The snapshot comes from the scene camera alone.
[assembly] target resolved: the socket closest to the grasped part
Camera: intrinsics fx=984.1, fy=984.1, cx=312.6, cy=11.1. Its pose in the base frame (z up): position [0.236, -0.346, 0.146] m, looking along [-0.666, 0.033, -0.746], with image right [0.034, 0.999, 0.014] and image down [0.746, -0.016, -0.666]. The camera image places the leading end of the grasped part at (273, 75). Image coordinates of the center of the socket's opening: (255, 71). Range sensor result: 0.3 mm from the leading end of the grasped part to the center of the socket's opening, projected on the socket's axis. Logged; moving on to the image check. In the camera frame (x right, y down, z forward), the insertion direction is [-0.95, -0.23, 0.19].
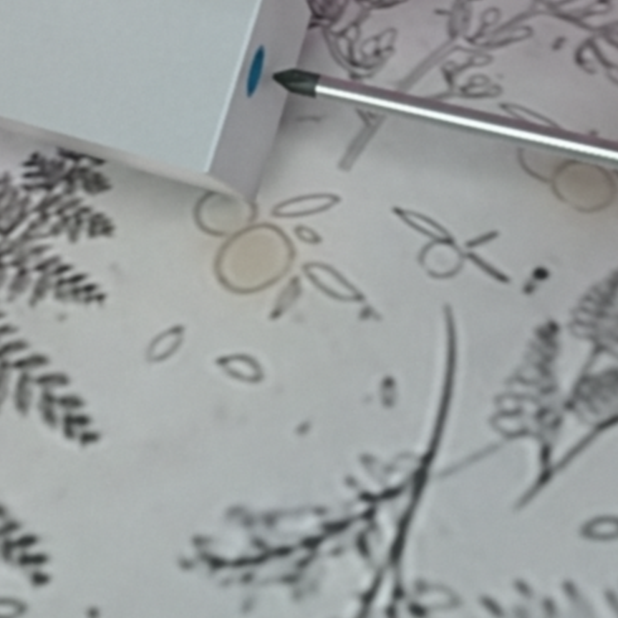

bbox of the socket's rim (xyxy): [248, 49, 262, 92]
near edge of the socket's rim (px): (250, 69)
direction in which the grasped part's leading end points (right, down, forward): [-0.95, -0.20, 0.25]
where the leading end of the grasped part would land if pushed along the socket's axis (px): (271, 75)
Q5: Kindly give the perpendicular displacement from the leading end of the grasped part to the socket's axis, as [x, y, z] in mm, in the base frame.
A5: [6.3, -2.2, 9.2]
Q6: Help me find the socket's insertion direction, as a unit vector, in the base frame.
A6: [-0.33, -0.94, 0.00]
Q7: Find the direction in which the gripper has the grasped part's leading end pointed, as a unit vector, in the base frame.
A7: [-0.35, -0.93, -0.07]
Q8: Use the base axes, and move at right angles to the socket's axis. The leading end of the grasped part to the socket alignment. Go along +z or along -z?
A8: +z
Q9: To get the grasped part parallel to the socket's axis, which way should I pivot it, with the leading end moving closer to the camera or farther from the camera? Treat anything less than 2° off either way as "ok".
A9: closer
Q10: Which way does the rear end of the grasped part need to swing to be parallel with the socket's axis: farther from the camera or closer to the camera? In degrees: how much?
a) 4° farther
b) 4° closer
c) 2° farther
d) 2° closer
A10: a
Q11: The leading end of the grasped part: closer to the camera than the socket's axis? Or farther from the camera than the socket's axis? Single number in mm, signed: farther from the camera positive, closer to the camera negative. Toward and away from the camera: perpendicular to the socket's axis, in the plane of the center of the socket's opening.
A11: +11.4
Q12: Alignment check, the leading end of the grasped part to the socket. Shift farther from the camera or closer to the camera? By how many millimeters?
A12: closer, 11.4 mm
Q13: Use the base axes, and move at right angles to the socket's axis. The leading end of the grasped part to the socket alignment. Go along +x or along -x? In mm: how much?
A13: +x, 6.3 mm
